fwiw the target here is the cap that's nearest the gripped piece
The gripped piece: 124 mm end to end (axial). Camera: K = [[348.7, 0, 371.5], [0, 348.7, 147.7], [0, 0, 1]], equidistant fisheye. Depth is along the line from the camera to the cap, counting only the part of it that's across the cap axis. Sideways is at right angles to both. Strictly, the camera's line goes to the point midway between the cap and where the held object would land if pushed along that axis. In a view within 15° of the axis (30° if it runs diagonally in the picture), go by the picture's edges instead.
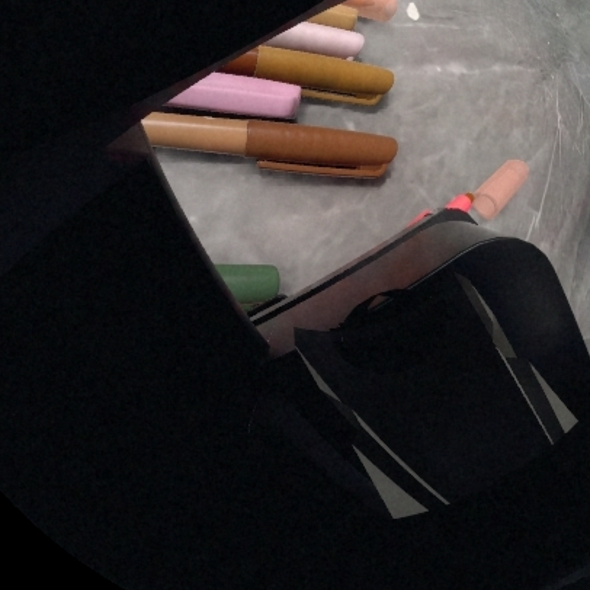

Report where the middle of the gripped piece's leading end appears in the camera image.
[473, 194]
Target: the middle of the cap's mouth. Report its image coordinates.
[484, 205]
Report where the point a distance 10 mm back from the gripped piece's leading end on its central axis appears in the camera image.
[461, 206]
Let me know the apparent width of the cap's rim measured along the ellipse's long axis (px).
22 px
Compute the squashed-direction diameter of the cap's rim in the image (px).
15 px
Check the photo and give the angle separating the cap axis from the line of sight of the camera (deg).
47°
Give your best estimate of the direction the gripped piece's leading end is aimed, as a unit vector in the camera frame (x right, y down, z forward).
[0.68, -0.39, 0.62]
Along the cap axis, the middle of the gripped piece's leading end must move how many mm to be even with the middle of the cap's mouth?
9 mm
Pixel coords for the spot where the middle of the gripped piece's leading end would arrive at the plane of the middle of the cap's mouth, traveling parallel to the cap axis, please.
[483, 184]
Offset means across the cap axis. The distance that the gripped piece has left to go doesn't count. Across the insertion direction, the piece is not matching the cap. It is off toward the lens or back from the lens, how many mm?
Toward the lens, 9 mm.
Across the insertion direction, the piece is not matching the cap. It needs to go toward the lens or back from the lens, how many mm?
Back from the lens, 9 mm.
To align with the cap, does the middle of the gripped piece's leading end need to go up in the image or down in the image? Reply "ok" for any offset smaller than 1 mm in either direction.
Down
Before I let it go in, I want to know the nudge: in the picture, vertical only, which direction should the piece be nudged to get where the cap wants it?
Down
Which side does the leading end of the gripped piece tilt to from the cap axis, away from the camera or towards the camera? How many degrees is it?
Away, 4°
